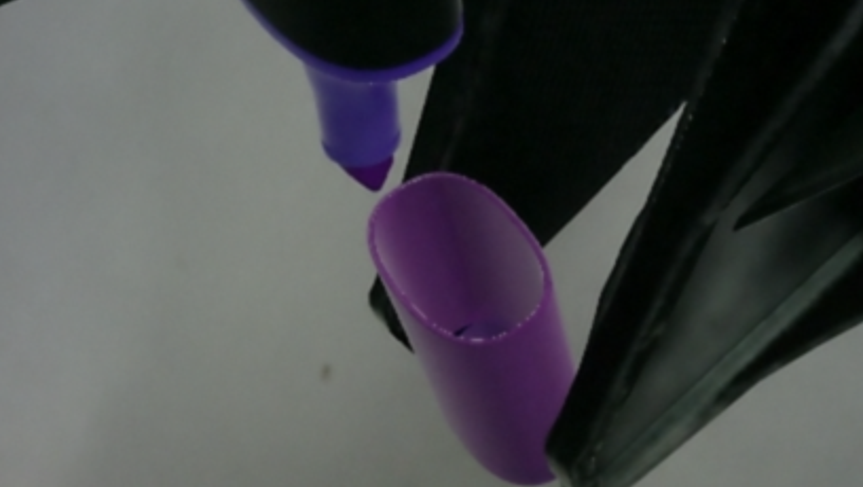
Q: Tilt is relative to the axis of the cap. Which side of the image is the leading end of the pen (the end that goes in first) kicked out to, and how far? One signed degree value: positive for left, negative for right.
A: 10°
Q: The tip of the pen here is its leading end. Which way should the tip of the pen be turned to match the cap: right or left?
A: Right
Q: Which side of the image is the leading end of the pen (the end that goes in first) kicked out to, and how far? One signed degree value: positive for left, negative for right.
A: 10°
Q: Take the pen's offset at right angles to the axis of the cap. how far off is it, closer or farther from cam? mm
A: closer, 4.3 mm
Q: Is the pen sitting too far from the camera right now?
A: No
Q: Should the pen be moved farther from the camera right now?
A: Yes
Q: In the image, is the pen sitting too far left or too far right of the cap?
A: Left
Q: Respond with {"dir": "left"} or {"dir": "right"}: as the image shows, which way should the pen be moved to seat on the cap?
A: {"dir": "right"}
